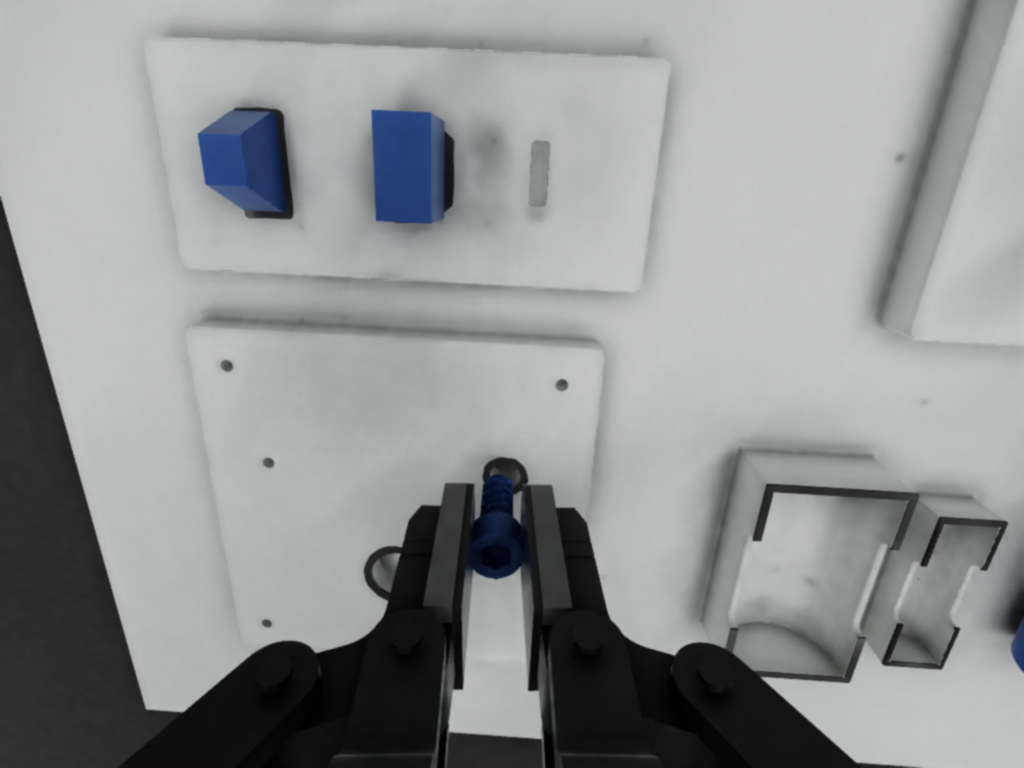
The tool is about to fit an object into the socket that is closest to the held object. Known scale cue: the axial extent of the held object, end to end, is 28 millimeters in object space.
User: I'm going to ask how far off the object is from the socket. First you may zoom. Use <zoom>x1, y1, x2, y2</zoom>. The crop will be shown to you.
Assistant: <zoom>430, 430, 580, 580</zoom>
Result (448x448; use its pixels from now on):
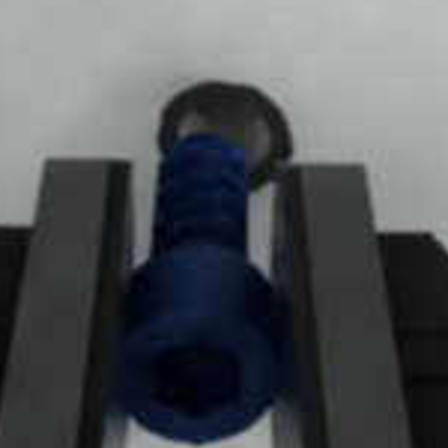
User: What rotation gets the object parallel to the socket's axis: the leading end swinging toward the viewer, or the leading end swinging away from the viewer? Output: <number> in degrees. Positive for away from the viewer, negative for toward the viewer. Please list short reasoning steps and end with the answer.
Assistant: If it were straight, the object would be seen about 32° from end-on
It's seen about 33° from end-on
Its back end leans 33 - 32 = 1° away from the viewer, so its leading end points toward the viewer
Answer: +1
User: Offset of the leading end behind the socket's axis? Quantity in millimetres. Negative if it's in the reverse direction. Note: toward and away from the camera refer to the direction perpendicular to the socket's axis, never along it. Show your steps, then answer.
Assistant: Leading end at [202, 168], socket at [224, 140]
Gap along the axis ≈ 7.7 mm
Pushed straight in, it lands at [208, 124]
Its miss has a component of 13.5 px toward the viewer
Scale that way ≈ 9.14 px/mm
Offset = 13.5 / 9.14 = 1.5 mm
Answer: -1.5
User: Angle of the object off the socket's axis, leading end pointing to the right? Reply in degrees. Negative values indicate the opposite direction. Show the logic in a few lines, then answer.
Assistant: Leading end at [202, 168]
20 mm back along its center line: [200, 308]
If it were straight, that would be at [185, 303]
The difference has a component of 15.5 px to the right
At about 12.66 px/mm, that's 15.5 / 12.66 = 1.2 mm
Its back end leans asin(1.2 / 20) = 3° that way, so its leading end points to the left
Answer: -3
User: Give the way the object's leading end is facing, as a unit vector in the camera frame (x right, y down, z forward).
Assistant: [-0.02, -0.38, 0.93]
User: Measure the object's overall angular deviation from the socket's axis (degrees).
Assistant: 4 degrees
